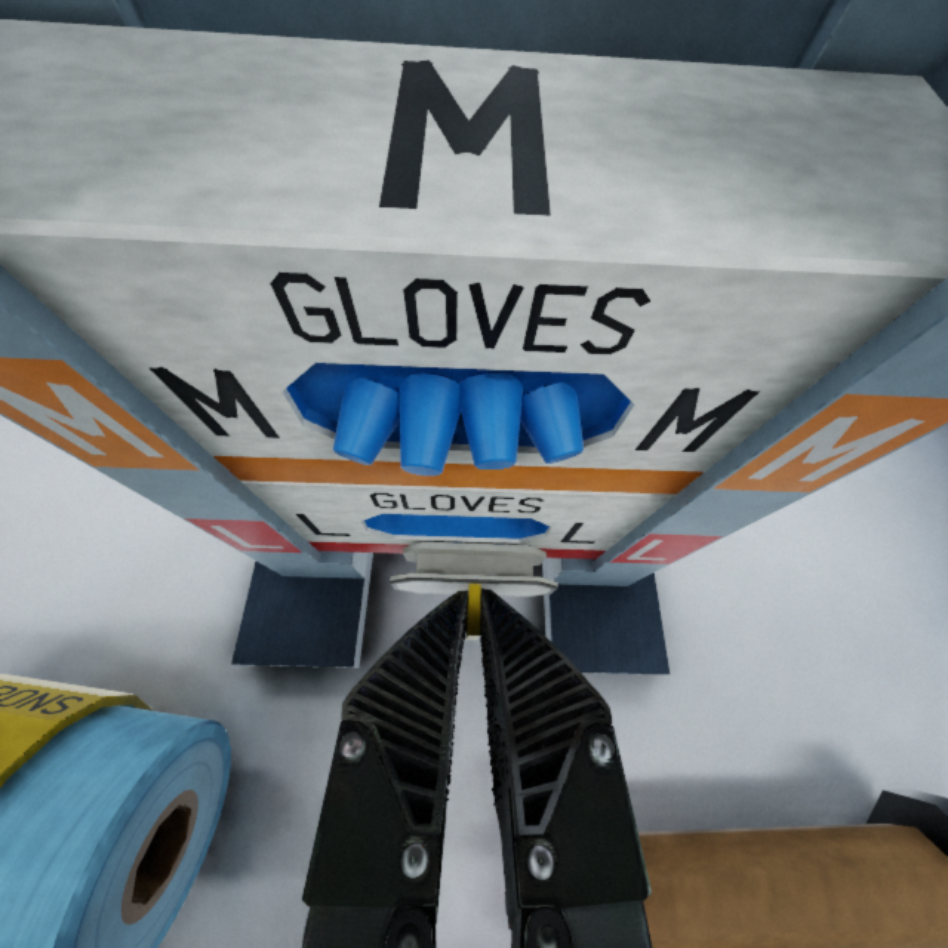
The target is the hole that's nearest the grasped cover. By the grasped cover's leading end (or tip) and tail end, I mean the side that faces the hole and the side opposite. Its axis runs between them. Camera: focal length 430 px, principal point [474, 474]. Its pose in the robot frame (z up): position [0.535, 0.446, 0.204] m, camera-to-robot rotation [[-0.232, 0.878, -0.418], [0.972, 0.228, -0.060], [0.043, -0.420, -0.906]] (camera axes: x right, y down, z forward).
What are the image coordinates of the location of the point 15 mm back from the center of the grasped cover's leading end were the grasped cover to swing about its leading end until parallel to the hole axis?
[473, 595]
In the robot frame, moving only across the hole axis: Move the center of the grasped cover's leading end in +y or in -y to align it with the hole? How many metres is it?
-y, 0.0065 m
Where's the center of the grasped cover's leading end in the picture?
[474, 552]
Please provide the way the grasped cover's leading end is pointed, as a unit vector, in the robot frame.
[-0.98, -0.21, 0.00]
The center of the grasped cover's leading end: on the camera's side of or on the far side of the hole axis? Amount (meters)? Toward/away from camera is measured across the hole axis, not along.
far side, 0.0230 m
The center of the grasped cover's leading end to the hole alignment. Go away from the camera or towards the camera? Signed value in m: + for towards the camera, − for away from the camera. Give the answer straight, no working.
+0.0230
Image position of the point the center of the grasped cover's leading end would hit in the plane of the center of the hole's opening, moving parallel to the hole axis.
[474, 549]
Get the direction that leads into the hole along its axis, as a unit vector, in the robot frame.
[-0.98, -0.22, 0.00]
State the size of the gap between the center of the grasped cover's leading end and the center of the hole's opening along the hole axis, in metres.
0.0013 m
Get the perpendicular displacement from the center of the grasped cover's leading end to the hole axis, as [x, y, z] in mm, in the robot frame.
[1.4, -6.5, 22.9]
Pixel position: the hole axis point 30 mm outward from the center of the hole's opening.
[453, 630]
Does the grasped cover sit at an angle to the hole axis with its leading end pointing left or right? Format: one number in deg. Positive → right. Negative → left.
0
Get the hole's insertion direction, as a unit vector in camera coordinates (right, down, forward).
[0.02, -0.91, 0.42]
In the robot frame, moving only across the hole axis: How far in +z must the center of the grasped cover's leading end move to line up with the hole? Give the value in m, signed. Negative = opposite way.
+0.0229
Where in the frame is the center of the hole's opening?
[456, 529]
